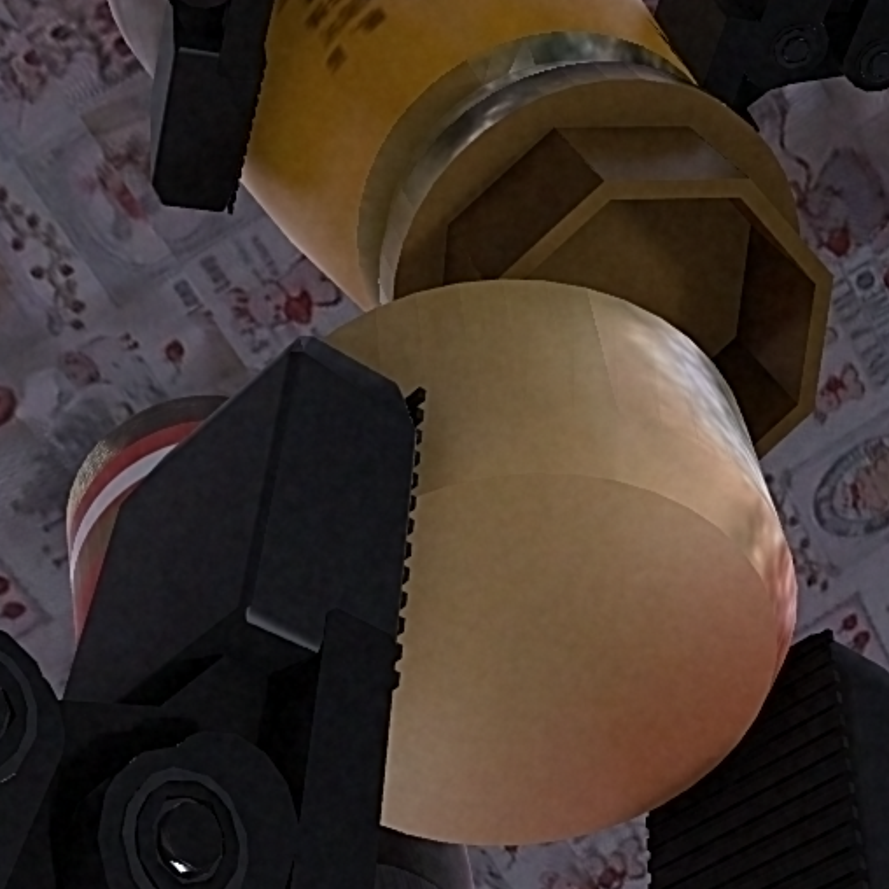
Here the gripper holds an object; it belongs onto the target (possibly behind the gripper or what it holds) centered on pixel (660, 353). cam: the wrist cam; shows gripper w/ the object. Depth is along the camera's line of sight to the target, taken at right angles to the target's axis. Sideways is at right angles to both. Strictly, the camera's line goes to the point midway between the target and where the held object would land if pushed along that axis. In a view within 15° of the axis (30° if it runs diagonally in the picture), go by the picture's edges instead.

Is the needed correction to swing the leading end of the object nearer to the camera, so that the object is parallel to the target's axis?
no
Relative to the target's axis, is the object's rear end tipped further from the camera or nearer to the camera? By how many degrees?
5.2° further
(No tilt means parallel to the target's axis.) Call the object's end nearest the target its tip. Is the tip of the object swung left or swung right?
It's swung right.
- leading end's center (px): (495, 486)
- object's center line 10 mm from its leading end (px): (512, 599)
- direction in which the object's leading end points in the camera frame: [-0.09, -0.46, 0.88]
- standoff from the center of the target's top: 9.0 mm
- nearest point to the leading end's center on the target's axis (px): (705, 413)
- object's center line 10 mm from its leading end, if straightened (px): (537, 573)
